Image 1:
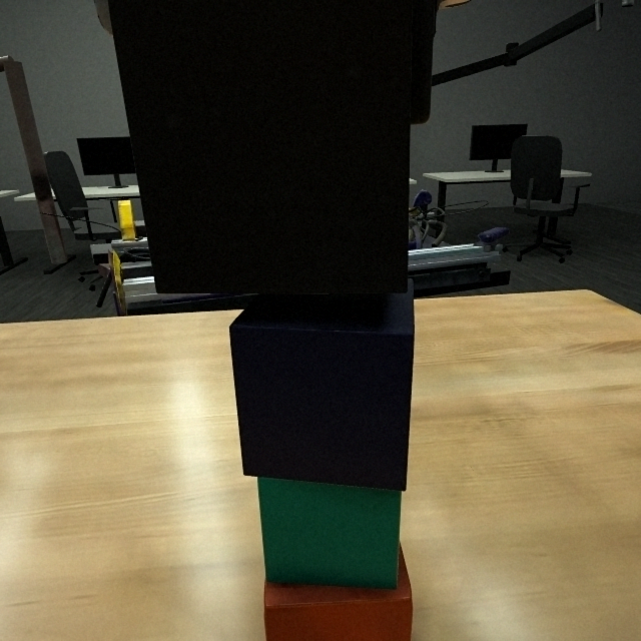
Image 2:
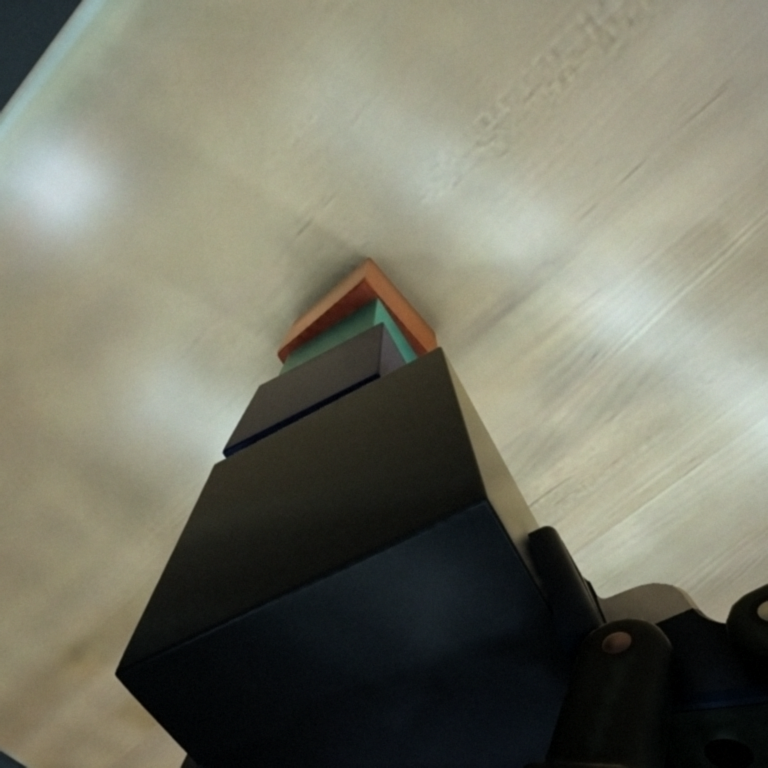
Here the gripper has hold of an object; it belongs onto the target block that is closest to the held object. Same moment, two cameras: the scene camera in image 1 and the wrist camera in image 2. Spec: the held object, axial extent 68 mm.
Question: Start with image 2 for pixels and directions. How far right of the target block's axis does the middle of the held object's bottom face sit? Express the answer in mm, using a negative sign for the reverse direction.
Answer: +12.3

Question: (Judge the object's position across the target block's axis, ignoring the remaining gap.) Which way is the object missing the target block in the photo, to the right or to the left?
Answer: It's missing it to the right.

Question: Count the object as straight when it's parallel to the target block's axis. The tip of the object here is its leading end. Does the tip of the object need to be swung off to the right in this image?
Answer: Yes.

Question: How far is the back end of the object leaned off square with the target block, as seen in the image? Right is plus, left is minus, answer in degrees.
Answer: 2°

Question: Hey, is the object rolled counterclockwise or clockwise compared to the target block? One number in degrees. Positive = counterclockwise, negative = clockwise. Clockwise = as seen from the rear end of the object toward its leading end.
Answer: 0
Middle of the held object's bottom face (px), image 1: [301, 265]
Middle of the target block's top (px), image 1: [332, 298]
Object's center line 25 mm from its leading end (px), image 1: [296, 183]
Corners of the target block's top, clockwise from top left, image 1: [274, 274], [414, 277], [416, 334], [225, 325]
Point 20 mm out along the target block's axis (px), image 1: [331, 233]
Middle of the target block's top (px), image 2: [343, 485]
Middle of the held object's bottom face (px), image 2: [386, 504]
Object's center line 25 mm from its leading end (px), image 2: [388, 564]
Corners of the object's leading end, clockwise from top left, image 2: [213, 463], [440, 344], [548, 543], [341, 636]
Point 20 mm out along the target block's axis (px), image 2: [336, 526]
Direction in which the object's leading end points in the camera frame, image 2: [-0.02, -0.37, 0.93]
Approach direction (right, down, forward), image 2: [0.02, -0.36, 0.93]
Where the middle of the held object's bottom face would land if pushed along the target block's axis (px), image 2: [387, 487]
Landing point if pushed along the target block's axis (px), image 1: [303, 291]
